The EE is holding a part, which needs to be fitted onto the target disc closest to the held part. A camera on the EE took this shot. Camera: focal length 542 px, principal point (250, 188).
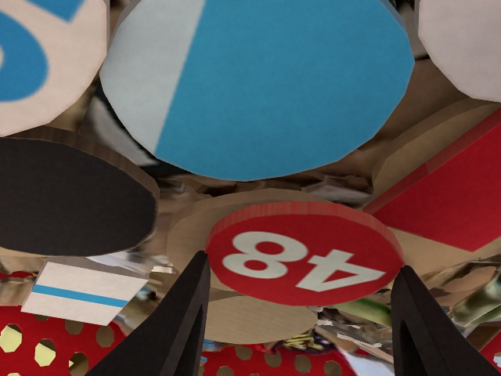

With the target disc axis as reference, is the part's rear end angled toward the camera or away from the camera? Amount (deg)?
toward, 1.2°

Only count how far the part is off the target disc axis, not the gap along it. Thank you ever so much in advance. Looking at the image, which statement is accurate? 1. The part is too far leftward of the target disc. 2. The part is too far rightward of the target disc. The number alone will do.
2

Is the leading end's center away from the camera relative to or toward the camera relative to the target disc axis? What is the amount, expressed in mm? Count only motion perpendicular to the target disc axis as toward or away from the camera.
toward, 8.7 mm

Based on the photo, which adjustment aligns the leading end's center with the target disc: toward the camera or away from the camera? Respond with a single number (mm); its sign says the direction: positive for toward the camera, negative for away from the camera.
-8.7

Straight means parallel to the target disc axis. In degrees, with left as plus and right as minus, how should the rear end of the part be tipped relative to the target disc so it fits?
-5.8°

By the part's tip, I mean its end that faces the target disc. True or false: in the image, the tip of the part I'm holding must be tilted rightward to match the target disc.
False
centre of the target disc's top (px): (260, 253)
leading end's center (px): (303, 255)
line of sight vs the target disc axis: 62.4°
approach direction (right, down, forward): [-0.02, -0.82, 0.57]
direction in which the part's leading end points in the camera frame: [0.08, -0.81, 0.58]
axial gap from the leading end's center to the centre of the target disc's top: 5.9 mm
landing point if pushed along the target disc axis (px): (301, 237)
